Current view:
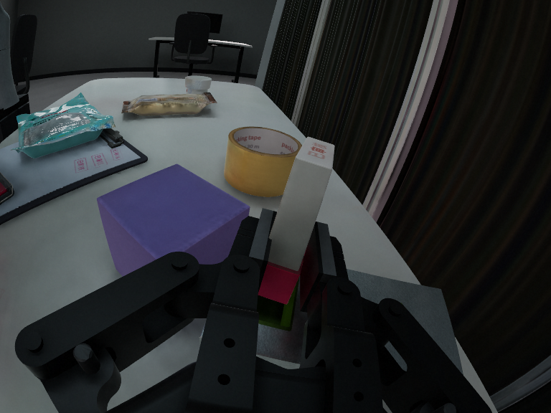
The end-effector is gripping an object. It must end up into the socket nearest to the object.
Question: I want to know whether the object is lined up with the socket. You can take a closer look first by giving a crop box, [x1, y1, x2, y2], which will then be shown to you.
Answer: [130, 80, 460, 410]
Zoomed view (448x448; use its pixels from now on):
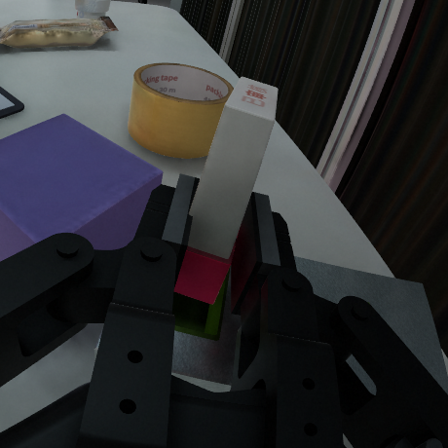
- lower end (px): (200, 259)
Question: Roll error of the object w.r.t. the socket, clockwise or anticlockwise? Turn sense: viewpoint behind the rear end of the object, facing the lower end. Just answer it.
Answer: clockwise
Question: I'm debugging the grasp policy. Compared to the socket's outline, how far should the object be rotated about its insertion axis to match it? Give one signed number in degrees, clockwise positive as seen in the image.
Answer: -4.9°
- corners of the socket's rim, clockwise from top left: (181, 241), (229, 254), (216, 335), (158, 320)
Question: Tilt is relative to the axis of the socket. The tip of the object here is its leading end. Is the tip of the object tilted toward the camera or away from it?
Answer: toward
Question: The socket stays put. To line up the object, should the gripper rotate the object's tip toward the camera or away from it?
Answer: Rotate the tip 4.9° away from the camera.
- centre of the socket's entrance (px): (197, 284)
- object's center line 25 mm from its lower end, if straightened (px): (217, 209)
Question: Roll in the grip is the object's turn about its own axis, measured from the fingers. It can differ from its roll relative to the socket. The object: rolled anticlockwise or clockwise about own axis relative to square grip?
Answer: clockwise
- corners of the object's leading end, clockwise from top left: (190, 222), (231, 236), (213, 305), (162, 287)
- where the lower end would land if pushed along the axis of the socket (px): (192, 283)
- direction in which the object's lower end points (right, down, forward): [-0.23, 0.83, 0.50]
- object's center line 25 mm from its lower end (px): (219, 205)
